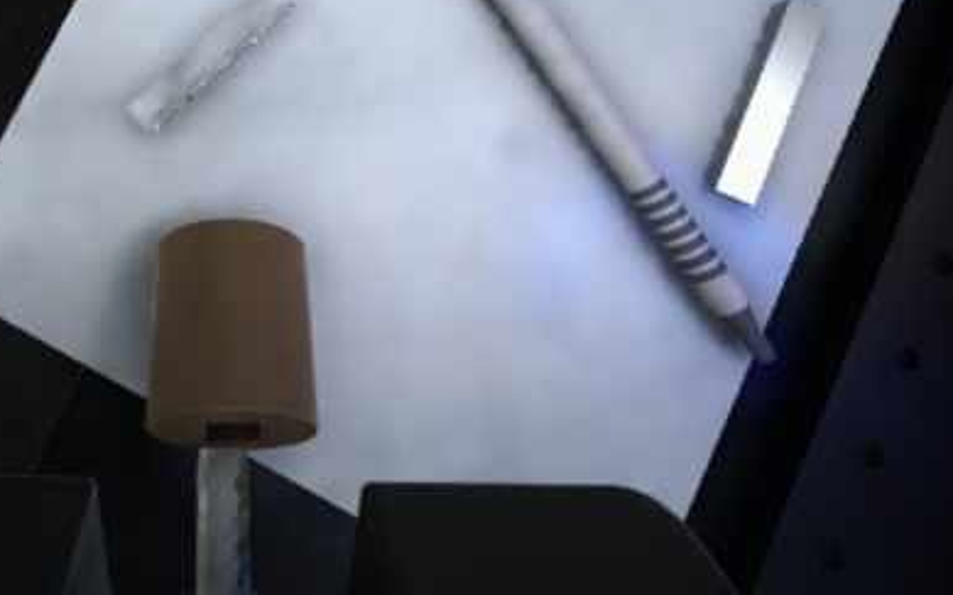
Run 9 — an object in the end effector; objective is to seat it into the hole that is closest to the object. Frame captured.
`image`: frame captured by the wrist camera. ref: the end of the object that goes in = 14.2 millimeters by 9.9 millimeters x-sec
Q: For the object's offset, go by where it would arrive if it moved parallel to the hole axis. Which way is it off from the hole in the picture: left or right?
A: Left
